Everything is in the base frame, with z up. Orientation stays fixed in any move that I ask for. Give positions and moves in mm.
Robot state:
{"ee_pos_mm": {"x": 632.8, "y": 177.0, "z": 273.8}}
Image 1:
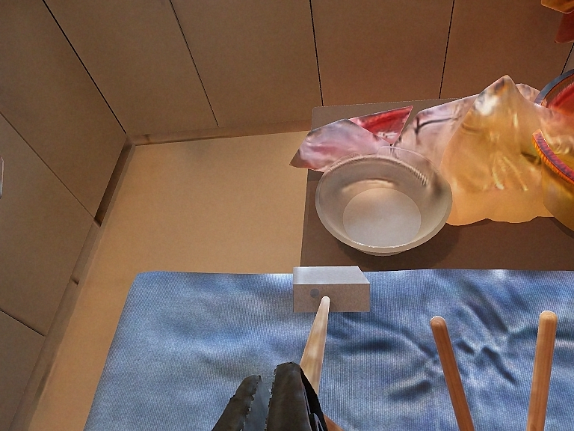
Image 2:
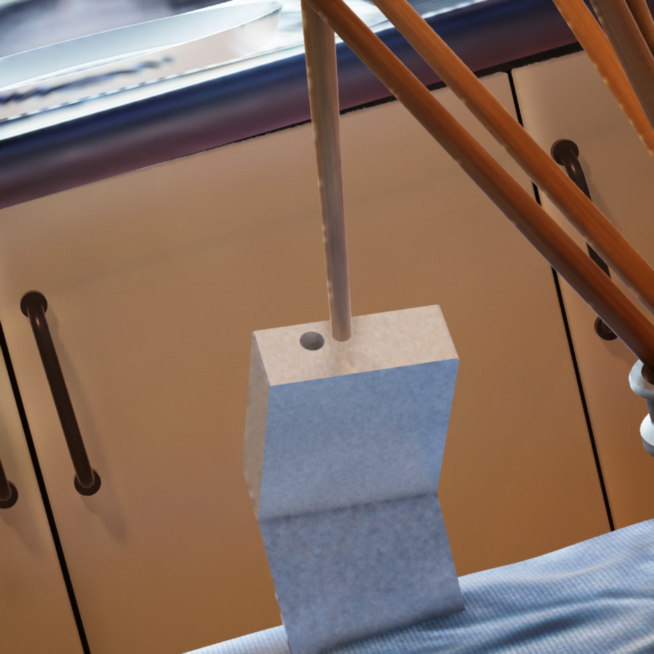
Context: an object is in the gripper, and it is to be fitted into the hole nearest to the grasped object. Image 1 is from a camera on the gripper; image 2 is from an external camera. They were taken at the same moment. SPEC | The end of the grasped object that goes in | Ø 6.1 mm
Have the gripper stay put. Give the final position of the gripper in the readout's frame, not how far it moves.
{"x": 632.8, "y": 177.0, "z": 273.8}
